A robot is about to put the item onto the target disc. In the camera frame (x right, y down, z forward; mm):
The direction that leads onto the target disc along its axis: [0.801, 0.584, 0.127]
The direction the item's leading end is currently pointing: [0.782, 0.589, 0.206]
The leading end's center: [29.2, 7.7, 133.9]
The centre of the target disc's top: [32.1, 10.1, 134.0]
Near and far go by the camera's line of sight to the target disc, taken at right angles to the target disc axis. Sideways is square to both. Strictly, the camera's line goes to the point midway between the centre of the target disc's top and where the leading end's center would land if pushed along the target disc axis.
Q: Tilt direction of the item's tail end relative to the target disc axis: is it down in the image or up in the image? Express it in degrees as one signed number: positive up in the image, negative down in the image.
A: 1.3
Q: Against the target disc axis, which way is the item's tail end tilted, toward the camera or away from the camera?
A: toward
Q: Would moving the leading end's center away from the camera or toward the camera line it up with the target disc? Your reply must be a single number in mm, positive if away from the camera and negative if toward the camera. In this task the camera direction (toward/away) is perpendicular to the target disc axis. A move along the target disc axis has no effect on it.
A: -0.3
